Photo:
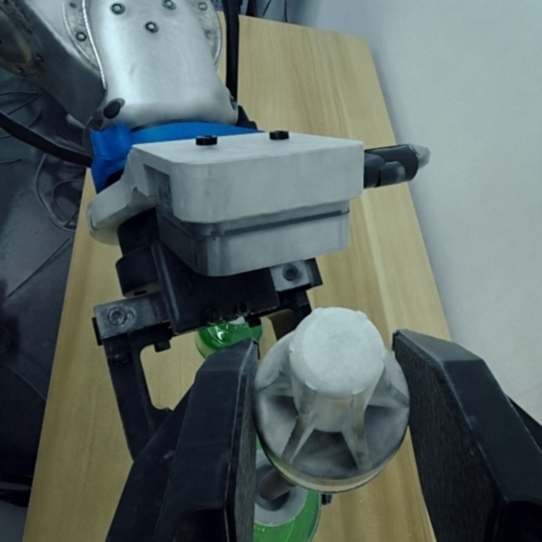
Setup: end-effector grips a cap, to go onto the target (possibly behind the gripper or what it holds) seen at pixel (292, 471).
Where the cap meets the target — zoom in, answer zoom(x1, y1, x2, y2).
zoom(230, 290, 450, 510)
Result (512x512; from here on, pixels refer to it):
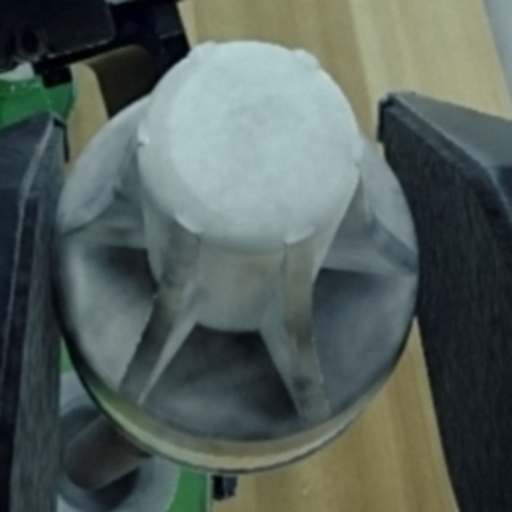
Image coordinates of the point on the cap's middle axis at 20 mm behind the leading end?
[234, 234]
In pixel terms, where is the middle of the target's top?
[145, 422]
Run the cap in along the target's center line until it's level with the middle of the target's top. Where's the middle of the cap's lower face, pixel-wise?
[130, 377]
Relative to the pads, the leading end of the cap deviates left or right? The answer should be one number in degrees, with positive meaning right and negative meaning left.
1
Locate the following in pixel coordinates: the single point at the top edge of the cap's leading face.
[215, 136]
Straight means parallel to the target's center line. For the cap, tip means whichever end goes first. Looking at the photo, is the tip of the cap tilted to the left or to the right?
To the right.
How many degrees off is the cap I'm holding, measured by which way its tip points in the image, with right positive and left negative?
16°
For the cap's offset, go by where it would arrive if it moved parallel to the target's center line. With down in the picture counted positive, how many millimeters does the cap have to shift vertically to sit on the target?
5 mm
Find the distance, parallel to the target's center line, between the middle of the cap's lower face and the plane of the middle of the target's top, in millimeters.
34 mm
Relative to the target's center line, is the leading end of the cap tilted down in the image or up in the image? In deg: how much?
4 degrees up
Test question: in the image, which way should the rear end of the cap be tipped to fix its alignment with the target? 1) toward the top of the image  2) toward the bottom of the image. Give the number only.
1
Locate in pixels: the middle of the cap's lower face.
[224, 294]
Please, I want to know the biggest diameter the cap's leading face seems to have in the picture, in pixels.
344
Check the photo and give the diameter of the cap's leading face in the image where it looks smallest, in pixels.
328
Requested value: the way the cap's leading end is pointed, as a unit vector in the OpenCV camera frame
[0.07, 0.47, 0.88]
